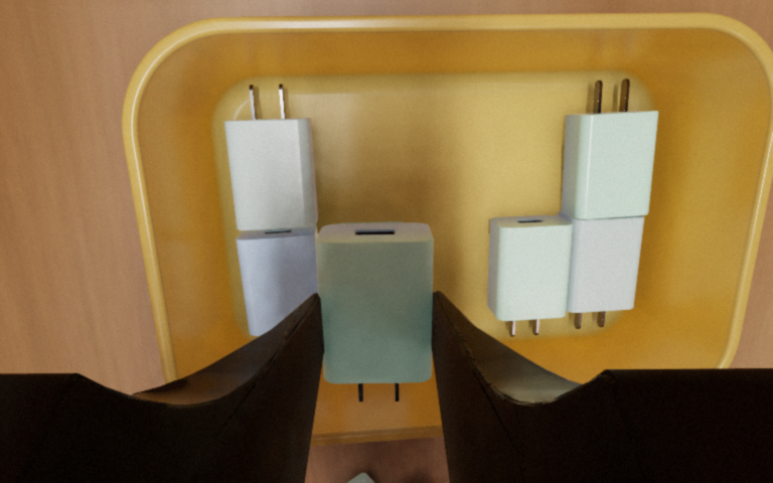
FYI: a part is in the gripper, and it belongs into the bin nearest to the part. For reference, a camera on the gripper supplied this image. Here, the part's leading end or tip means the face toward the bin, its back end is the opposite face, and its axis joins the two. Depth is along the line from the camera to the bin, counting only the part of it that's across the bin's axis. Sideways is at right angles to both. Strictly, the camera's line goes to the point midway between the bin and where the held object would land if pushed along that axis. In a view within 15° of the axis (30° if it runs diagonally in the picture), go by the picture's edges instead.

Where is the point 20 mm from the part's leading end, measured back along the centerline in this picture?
[376, 312]
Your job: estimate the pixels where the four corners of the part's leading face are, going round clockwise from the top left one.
[326, 223], [424, 222], [423, 347], [333, 348]
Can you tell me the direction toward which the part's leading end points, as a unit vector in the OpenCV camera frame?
[0.00, -0.28, 0.96]
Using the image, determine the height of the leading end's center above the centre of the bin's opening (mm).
10.9 mm
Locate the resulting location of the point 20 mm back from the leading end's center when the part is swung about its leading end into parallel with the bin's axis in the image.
[381, 311]
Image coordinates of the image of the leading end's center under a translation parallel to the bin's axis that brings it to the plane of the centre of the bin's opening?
[375, 277]
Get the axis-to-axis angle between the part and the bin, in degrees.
5°
